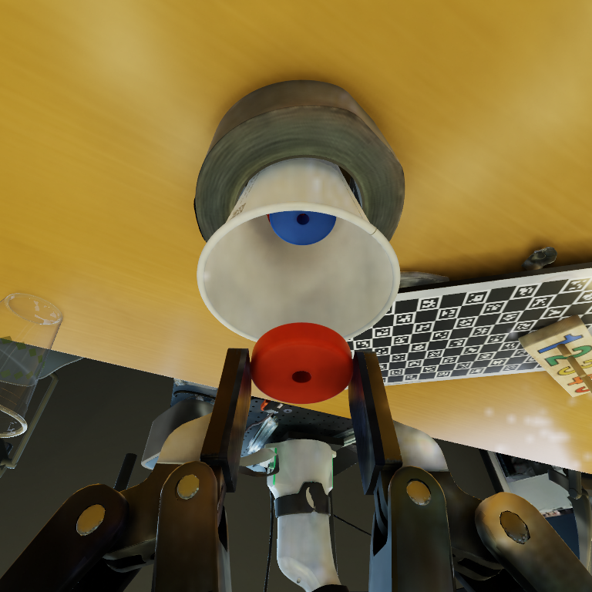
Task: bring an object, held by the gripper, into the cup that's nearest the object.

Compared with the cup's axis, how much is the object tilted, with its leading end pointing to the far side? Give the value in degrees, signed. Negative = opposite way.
7
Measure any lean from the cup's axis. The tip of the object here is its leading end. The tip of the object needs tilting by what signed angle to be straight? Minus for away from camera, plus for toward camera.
+7°
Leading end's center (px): x=301, y=355
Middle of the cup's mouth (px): x=299, y=293
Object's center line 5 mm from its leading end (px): x=301, y=366
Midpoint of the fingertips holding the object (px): x=301, y=365
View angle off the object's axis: 50°
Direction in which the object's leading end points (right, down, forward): [0.01, -0.63, 0.78]
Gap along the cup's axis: 33 mm
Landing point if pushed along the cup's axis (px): x=300, y=293
